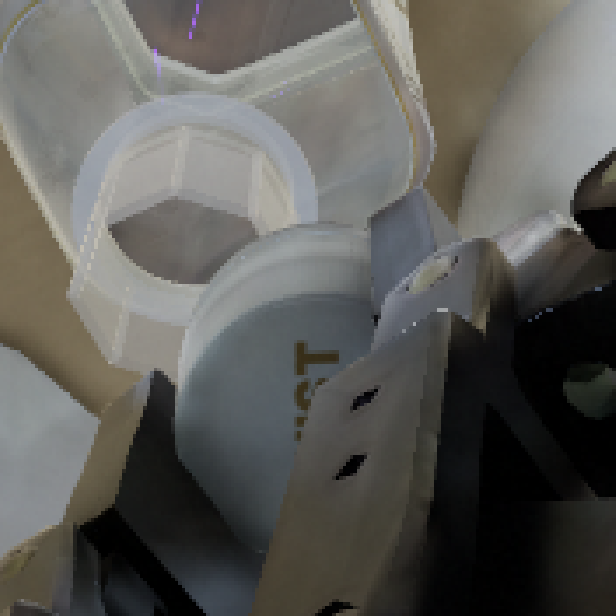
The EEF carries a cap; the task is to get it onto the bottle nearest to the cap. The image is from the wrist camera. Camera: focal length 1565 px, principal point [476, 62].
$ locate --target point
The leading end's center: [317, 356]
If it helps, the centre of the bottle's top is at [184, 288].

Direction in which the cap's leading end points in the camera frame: [-0.10, -0.16, 0.98]
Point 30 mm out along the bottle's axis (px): [162, 432]
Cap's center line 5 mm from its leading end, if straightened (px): [317, 378]
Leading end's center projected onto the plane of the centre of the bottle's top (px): [317, 330]
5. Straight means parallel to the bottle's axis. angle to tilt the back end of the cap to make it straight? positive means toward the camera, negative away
-11.0°
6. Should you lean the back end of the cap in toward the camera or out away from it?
away
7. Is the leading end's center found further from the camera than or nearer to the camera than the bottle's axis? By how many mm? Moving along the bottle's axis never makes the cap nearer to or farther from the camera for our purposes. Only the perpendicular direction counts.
5 mm further
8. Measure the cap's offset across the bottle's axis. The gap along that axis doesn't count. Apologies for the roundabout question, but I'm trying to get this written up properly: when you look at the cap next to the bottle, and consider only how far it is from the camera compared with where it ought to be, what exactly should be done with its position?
Move it closer to the camera
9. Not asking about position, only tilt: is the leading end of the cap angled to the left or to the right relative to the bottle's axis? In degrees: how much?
1.0° right
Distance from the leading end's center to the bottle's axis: 17 mm
